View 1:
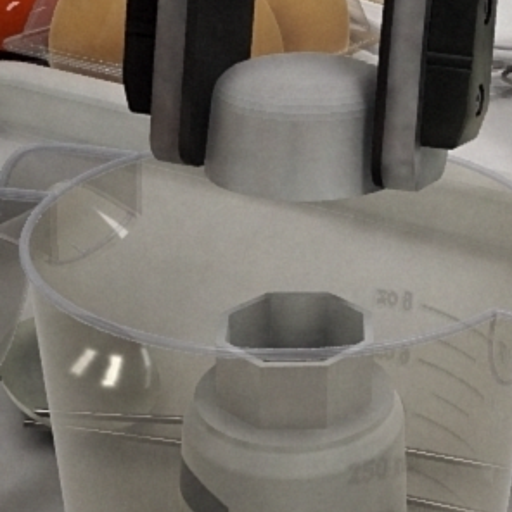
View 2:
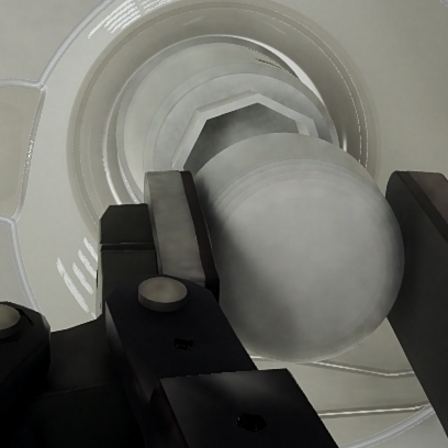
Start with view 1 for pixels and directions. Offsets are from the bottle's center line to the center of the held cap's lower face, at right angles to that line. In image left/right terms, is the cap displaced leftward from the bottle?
No
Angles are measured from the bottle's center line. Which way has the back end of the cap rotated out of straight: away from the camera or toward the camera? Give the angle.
Away from the camera, 3°
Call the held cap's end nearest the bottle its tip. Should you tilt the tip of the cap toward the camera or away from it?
away
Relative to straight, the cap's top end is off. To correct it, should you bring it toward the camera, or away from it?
toward
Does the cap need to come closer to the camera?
Yes.
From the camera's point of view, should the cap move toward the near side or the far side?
Toward the near side.
